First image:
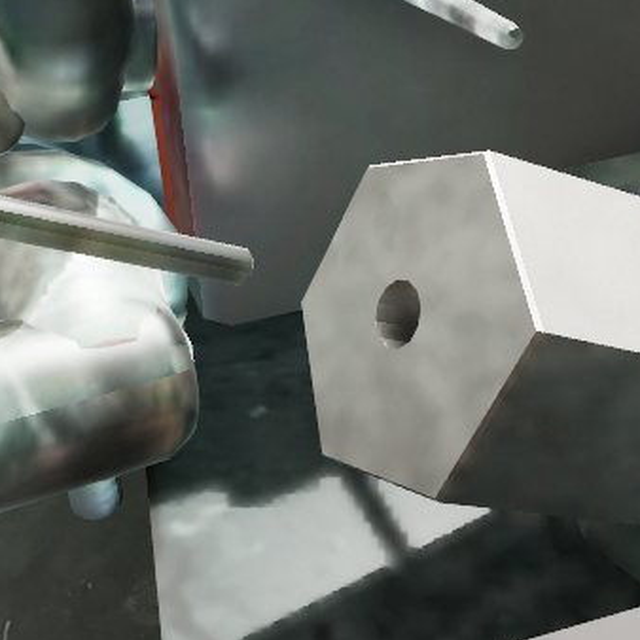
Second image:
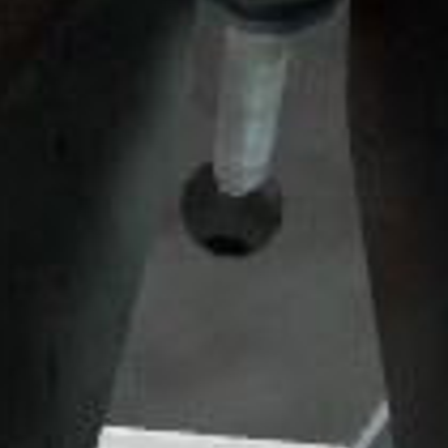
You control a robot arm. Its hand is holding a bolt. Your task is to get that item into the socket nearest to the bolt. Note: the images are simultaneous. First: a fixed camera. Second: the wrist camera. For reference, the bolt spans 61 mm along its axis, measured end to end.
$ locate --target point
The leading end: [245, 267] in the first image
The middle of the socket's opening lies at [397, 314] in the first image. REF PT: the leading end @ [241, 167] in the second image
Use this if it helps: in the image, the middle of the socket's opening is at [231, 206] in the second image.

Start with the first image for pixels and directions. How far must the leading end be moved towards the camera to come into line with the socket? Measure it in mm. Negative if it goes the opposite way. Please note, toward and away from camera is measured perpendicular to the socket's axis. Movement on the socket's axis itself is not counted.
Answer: 0
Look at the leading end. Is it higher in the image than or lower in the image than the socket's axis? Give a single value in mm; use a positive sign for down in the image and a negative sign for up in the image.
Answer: -2
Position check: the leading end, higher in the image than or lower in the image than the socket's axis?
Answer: higher
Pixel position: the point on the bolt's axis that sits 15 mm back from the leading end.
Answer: [124, 242]
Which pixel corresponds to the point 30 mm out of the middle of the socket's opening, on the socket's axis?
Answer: [177, 268]
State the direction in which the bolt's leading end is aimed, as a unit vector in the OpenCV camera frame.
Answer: [0.90, 0.21, 0.38]
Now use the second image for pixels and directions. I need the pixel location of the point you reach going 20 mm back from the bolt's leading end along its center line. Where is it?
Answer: [249, 99]
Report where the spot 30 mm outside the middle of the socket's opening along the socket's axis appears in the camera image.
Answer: [244, 118]
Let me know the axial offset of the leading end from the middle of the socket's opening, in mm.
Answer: 22
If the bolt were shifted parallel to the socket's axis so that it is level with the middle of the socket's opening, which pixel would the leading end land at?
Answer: [232, 226]
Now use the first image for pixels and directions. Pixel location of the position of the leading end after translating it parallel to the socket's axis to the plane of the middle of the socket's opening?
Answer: [398, 300]
